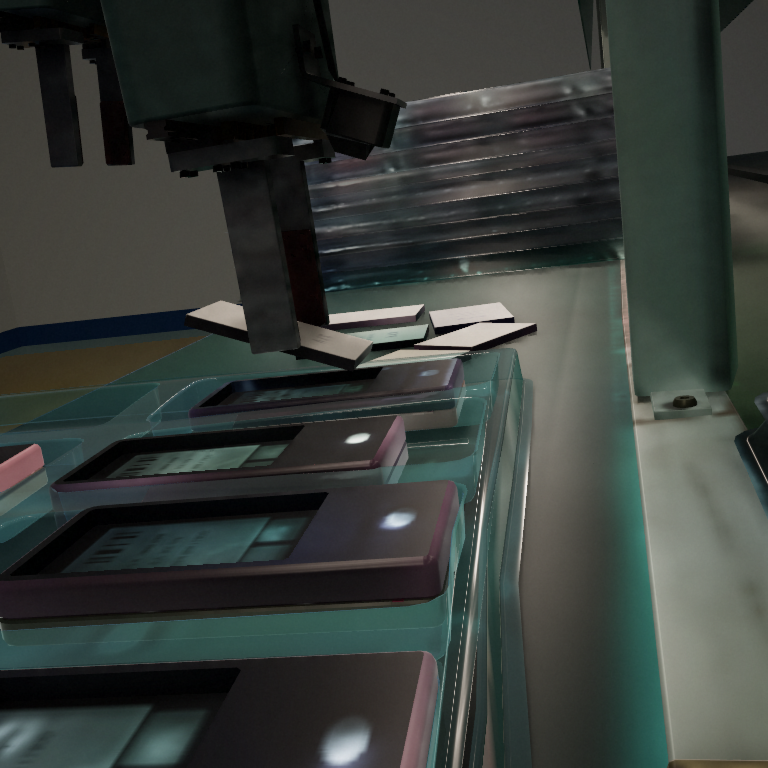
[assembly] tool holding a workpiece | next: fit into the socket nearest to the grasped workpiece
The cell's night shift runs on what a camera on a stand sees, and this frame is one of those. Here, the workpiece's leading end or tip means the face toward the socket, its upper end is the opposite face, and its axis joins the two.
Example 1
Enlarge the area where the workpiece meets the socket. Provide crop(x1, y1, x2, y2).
crop(110, 190, 460, 540)
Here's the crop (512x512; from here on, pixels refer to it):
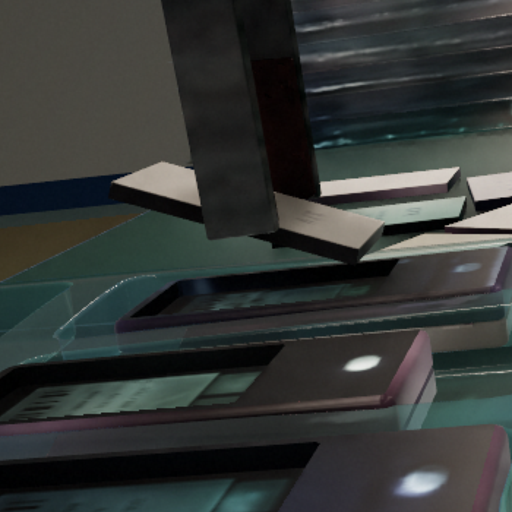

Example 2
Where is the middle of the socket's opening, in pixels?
(269, 287)

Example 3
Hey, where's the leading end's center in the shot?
(250, 218)

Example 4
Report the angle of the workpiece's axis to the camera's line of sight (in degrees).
77

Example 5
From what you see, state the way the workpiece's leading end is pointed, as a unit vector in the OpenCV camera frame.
[-0.23, 0.94, 0.24]

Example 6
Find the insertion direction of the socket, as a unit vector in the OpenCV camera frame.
[0.13, 0.97, 0.21]

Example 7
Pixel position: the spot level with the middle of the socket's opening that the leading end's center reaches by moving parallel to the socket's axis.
(263, 295)

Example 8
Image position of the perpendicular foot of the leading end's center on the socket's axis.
(257, 211)

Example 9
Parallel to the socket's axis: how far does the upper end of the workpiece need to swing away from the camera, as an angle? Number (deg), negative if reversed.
5

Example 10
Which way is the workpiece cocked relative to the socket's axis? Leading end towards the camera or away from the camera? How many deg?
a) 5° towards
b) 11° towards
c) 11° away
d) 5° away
d

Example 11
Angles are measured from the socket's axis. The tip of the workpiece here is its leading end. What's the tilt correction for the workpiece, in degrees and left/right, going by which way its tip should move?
21° right

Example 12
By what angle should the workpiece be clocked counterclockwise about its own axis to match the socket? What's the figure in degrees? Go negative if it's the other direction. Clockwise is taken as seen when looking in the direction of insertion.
0

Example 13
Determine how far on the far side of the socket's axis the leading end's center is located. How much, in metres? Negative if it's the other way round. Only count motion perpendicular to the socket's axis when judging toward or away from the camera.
-0.010

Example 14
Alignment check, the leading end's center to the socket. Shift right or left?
Right

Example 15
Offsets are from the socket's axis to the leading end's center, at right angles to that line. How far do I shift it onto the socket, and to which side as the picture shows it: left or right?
2 mm to the right

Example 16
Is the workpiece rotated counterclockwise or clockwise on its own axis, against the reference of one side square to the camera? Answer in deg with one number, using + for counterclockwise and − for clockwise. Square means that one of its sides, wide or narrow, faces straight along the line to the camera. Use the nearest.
-12
